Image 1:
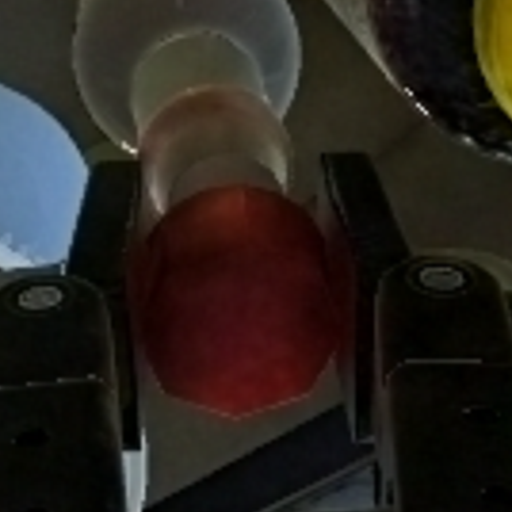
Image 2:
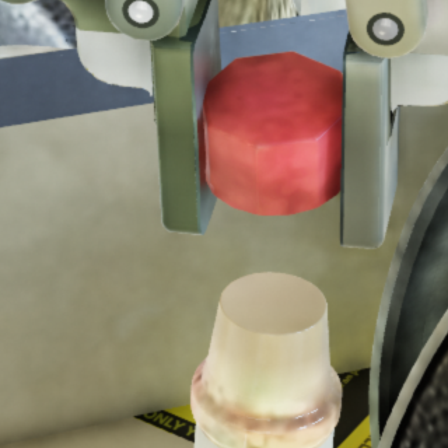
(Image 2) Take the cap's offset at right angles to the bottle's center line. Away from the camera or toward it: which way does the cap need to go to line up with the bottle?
toward
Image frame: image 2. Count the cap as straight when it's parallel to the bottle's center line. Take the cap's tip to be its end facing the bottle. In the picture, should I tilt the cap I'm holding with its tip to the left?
Yes
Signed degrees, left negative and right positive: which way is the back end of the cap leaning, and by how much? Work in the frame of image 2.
-4°
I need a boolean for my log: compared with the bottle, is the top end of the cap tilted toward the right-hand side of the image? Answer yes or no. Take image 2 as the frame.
no
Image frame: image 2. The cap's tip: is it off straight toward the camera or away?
Away, by 7°.
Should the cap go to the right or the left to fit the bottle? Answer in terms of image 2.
It should go to the right.
